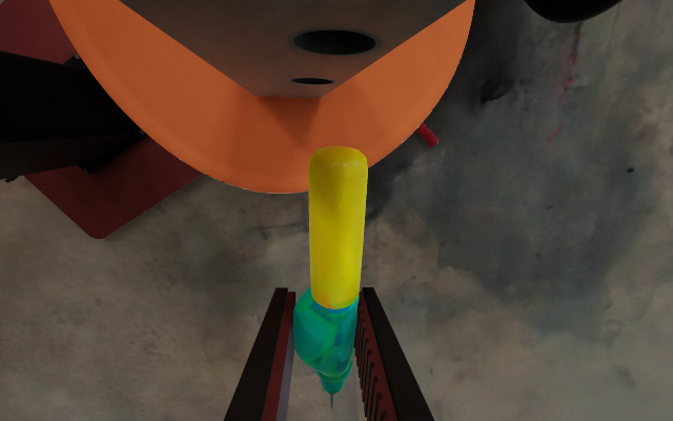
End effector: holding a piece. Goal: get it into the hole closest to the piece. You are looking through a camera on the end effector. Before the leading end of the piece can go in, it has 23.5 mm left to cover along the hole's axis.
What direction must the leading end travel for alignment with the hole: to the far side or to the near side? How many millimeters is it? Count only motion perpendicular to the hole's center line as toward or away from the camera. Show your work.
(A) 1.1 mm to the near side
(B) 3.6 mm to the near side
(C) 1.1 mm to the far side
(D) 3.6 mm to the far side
Leading end at (338, 149), hole at (334, 44)
Gap along the axis ≈ 23.5 mm
Pushed straight in, it lands at (341, 39)
Its miss has a component of 4.8 px to the near side
Scale that way ≈ 1.32 px/mm
Offset = 4.8 / 1.32 = 3.6 mm
=> D

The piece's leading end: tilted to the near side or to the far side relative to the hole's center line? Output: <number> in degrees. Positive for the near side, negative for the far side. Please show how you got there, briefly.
If it were straight, the piece would be seen about 96° from end-on
It's seen about 105° from end-on
Its tail end leans 105 - 96 = 9° to the far side, so its leading end points to the near side
=> 9

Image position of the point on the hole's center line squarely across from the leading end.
(332, 147)

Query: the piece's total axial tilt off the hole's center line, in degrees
9
